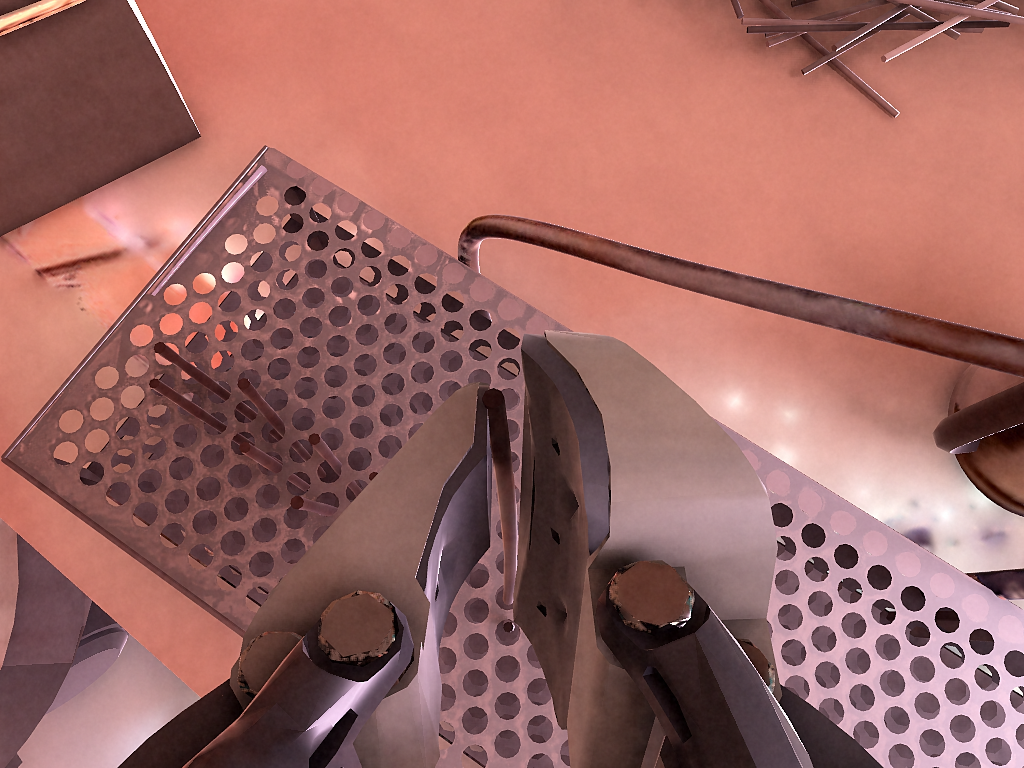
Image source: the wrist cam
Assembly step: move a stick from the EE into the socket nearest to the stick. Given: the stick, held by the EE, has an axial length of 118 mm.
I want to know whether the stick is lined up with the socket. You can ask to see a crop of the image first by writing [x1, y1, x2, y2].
[460, 540, 560, 640]
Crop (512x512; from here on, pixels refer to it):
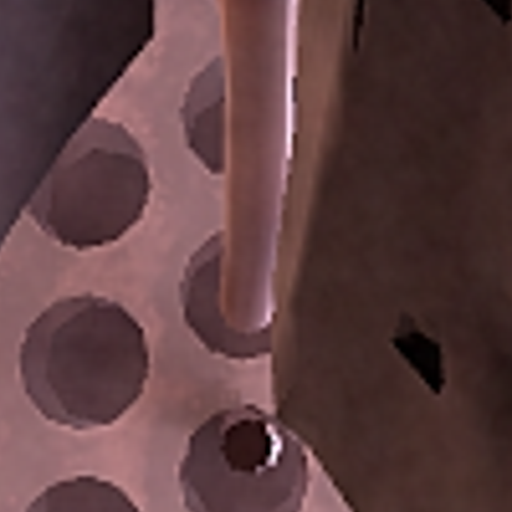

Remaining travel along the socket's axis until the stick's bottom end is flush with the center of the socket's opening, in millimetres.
Hard to tell when looking along the axis: probably 26 to 54 mm. A look from the side would help.
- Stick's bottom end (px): (247, 306)
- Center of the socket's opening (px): (245, 292)

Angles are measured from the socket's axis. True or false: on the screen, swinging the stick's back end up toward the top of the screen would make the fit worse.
True

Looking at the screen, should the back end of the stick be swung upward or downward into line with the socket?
downward
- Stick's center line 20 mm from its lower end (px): (240, 207)
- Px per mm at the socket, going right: 16.1
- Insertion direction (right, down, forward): [-0.01, 0.27, 0.96]
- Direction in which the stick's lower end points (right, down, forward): [0.01, 0.47, 0.88]
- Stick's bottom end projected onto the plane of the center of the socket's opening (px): (244, 318)

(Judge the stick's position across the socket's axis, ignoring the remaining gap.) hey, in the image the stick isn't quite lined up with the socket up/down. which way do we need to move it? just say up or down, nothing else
up

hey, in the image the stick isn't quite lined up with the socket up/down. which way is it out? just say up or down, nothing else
down

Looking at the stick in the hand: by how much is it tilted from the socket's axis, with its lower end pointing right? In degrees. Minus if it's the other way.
1
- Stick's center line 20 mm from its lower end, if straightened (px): (249, 298)
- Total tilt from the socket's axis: 12°
